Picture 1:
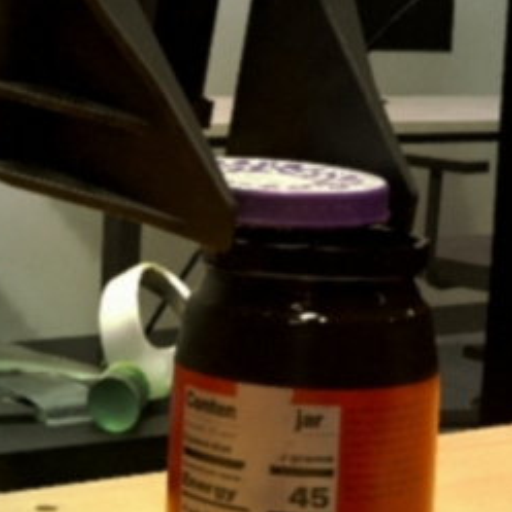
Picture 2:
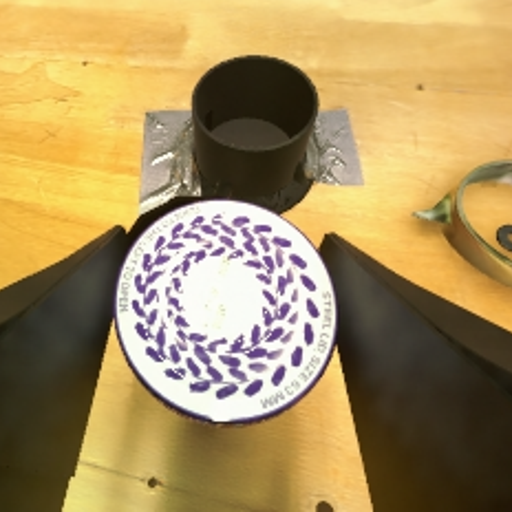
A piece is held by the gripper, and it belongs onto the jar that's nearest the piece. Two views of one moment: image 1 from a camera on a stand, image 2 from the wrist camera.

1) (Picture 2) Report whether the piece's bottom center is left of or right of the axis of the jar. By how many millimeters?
7 mm right
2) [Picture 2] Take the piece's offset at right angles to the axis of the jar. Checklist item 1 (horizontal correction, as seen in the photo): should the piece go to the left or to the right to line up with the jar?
Left
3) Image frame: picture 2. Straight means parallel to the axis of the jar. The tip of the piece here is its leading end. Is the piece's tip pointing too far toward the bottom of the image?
Yes
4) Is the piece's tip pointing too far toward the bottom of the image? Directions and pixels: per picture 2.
Yes
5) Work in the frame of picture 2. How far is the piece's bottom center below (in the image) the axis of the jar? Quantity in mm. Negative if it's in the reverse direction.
12
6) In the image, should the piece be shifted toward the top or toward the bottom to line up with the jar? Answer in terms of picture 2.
Toward the top
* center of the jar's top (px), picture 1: (314, 234)
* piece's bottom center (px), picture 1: (263, 208)
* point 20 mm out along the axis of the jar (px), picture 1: (318, 159)
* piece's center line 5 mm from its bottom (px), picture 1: (265, 189)
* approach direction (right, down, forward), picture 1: [-0.04, 0.99, 0.11]
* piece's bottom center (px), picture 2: (221, 303)
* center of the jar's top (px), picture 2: (197, 271)
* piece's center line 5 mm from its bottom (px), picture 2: (221, 298)
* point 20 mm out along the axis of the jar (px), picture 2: (195, 252)
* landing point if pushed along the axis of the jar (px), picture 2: (221, 307)
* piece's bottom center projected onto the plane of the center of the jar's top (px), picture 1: (262, 230)
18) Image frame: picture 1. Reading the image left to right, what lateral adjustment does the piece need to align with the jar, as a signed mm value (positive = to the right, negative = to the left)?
+14 mm
